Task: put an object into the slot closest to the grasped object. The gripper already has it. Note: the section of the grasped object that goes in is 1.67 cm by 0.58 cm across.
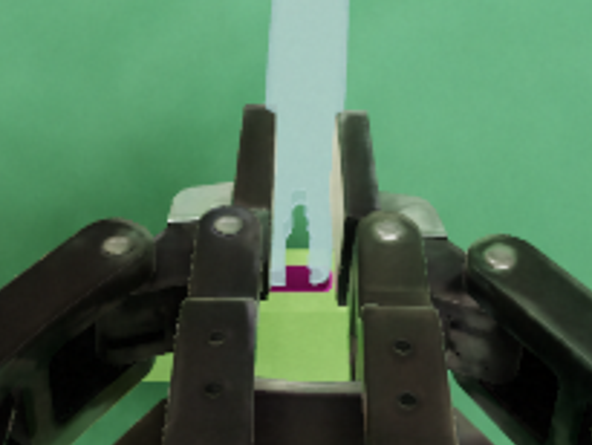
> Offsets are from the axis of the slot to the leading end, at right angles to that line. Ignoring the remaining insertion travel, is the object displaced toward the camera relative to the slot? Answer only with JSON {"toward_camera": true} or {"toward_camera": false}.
{"toward_camera": true}
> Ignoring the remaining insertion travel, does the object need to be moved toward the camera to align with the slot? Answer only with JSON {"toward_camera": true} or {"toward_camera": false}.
{"toward_camera": false}
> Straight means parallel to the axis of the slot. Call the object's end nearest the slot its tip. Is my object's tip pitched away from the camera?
No.
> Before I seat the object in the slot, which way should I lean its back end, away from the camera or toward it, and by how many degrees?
Toward the camera, by 9 degrees.
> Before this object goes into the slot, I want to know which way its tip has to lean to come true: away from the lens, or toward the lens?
Away from the lens
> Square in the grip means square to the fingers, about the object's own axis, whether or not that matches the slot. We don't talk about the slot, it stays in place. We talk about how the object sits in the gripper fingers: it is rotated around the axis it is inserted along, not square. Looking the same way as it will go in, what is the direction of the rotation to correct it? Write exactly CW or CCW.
CW
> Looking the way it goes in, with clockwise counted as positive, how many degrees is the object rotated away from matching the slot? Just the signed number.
-5
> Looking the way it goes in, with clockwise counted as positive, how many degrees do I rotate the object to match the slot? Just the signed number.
+5
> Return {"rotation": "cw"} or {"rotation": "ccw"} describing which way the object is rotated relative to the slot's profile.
{"rotation": "ccw"}
